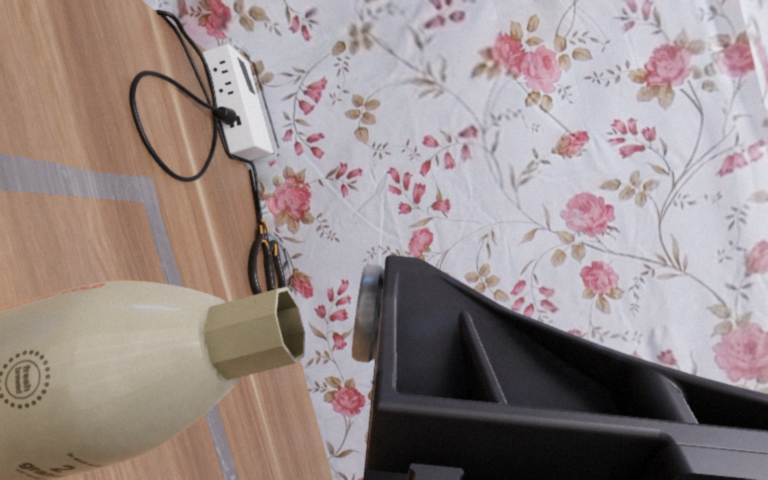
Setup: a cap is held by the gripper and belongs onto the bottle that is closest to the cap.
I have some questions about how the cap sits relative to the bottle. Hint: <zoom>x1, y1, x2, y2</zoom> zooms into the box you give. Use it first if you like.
<zoom>240, 220, 410, 390</zoom>
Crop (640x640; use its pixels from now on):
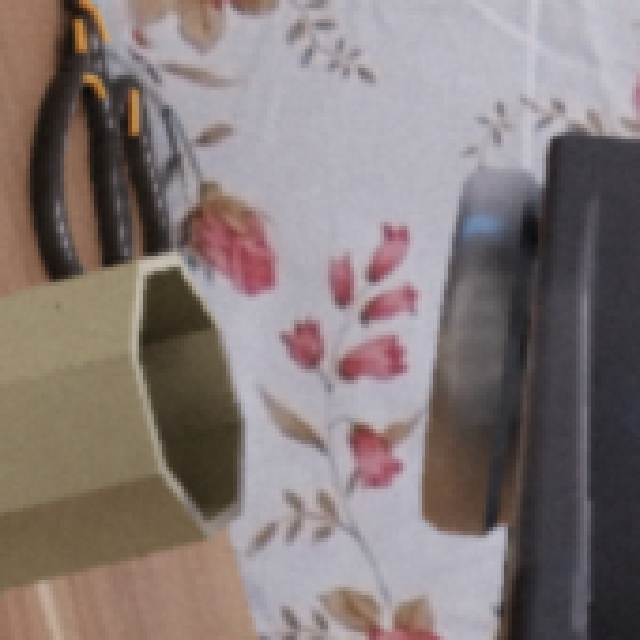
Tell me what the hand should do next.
Swing the cap's back end 22° toward the top of the picture and 8° nearer to the camera, pivoting on its leading end. Move the cap 1.6 mm toward the top of the picture. Then slide it straight on.
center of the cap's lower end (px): [445, 343]
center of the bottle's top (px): [192, 390]
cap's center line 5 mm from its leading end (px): [499, 350]
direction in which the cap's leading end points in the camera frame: [-0.99, -0.12, 0.02]
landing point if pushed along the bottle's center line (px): [195, 407]
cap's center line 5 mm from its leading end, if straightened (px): [497, 330]
